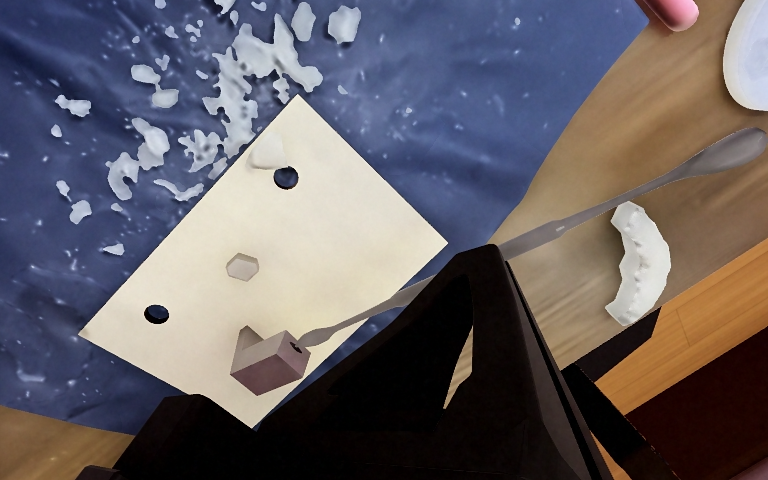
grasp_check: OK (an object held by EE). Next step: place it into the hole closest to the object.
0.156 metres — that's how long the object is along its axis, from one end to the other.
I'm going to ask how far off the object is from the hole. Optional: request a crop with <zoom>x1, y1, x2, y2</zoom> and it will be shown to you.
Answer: <zoom>250, 290, 370, 410</zoom>
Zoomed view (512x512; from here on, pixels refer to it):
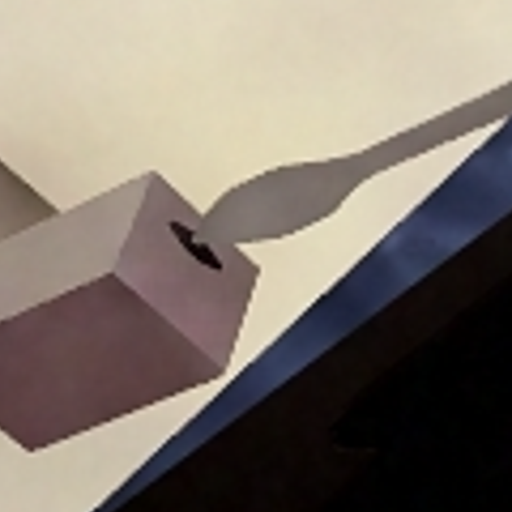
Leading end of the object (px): x=193, y=241
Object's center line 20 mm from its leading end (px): x=355, y=167
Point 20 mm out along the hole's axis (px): x=348, y=178
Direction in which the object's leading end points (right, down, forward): [-0.80, 0.43, 0.41]
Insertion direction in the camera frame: [-0.81, 0.43, 0.40]
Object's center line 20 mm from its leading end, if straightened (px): x=357, y=168
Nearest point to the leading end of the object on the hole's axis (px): x=255, y=219
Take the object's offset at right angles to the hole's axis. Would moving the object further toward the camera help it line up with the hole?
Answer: No
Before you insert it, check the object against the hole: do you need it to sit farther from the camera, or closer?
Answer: Farther
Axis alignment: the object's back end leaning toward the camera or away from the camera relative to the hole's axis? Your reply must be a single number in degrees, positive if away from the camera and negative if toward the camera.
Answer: -1
